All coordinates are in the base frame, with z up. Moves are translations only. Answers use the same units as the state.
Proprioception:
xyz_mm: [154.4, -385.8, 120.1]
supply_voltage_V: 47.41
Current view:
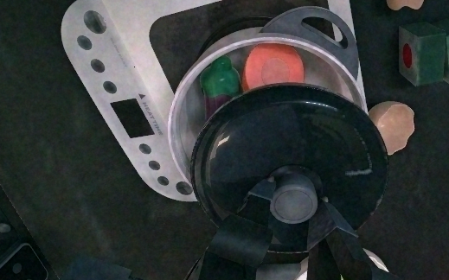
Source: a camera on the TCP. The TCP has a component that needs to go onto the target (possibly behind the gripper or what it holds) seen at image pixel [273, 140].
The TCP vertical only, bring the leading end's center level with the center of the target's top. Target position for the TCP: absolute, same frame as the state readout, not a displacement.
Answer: [154.4, -385.8, 110.5]
